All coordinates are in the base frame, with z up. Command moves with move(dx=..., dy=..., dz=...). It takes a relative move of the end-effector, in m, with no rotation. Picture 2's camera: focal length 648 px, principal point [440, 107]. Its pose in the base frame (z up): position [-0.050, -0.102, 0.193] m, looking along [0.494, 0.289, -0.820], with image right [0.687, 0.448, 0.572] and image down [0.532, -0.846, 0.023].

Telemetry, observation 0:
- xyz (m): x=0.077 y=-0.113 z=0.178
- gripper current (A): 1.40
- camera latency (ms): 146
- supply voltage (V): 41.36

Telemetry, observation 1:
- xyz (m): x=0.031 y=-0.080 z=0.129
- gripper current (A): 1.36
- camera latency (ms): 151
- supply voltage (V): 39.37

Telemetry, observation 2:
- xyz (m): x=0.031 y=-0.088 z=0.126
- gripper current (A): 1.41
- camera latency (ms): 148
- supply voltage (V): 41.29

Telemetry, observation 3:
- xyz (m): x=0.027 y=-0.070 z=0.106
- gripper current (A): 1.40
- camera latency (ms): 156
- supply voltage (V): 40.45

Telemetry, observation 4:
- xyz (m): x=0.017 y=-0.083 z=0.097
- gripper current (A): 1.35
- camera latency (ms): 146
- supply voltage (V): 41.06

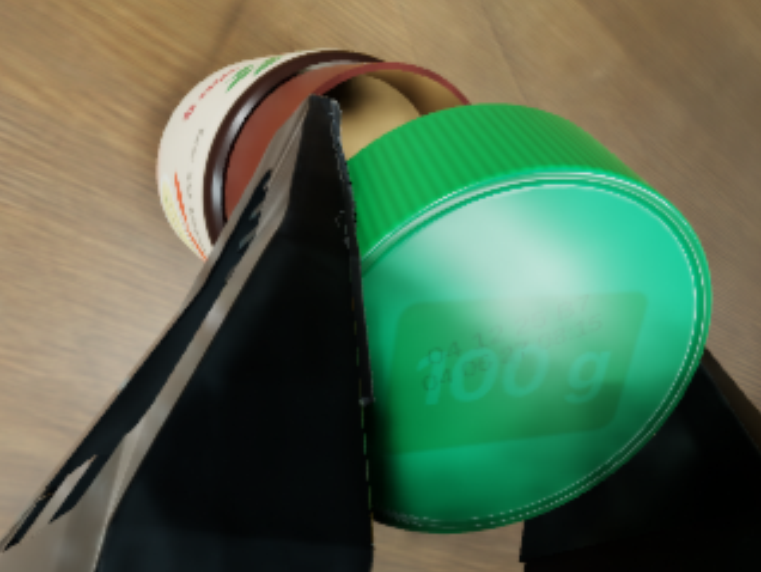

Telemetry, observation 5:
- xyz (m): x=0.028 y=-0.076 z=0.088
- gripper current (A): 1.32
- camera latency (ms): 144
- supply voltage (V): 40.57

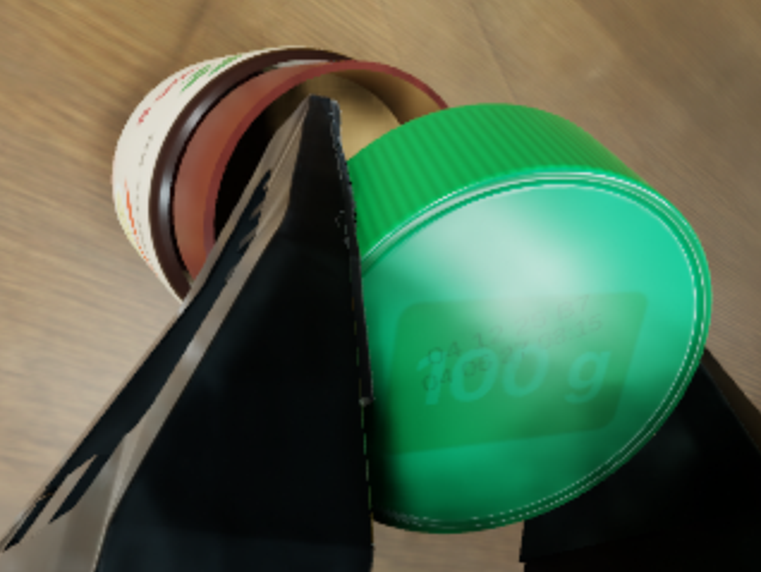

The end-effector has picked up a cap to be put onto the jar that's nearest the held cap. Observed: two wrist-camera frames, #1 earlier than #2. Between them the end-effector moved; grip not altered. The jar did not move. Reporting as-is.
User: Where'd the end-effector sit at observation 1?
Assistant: x=0.031 y=-0.080 z=0.129

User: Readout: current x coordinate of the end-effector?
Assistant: 0.028

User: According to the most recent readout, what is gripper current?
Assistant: 1.32 A

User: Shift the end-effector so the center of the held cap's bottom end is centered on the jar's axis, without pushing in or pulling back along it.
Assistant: move(dx=-0.016, dy=0.002, dz=0.000)
